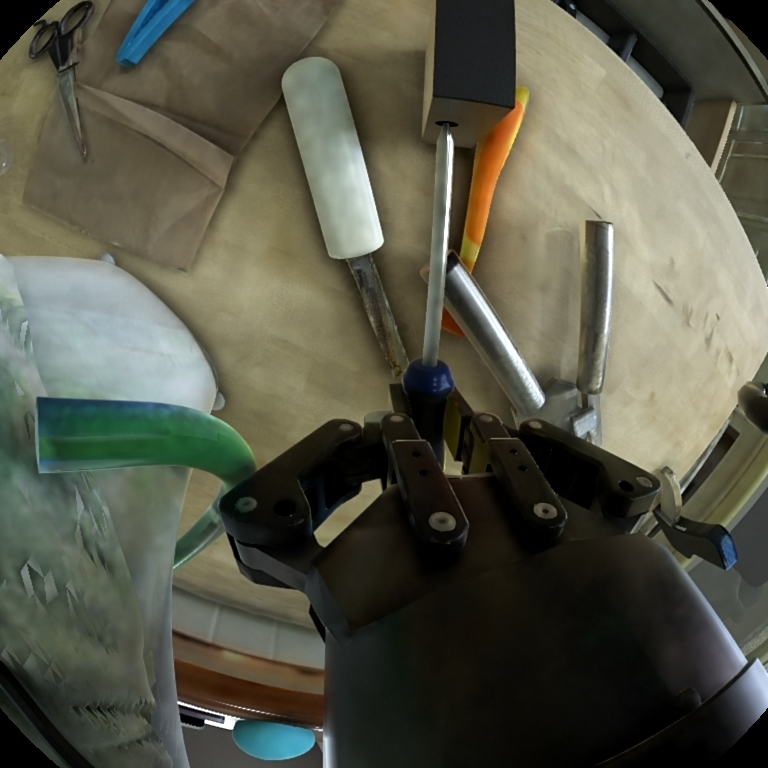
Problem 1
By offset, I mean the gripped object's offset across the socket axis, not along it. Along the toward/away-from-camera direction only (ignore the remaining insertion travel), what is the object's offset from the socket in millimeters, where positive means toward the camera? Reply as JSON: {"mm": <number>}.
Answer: {"mm": 9.5}
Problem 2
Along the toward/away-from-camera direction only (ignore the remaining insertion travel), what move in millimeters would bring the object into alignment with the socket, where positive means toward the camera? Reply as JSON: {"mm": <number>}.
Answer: {"mm": -9.5}
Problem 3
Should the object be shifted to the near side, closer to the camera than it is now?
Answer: No
